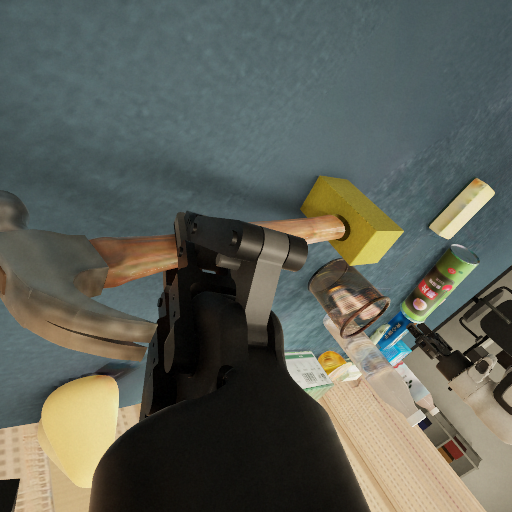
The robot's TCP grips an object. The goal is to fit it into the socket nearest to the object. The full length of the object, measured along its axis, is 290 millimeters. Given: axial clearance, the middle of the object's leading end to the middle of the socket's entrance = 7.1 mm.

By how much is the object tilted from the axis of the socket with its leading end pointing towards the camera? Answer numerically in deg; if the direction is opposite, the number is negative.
-14
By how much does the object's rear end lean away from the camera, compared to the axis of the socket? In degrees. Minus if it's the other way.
-14
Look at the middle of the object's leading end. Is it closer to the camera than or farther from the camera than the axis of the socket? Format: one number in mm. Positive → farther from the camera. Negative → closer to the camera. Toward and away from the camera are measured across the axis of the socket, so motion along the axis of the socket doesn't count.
+1
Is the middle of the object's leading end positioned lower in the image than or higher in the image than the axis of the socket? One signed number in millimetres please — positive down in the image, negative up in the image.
-1
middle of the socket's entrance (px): [338, 227]
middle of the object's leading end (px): [333, 226]
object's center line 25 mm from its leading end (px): [322, 228]
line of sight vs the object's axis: 25 deg
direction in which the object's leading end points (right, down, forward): [0.62, -0.14, 0.77]
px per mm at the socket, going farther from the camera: 0.8
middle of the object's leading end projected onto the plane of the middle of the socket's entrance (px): [337, 226]
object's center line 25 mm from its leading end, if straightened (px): [317, 226]
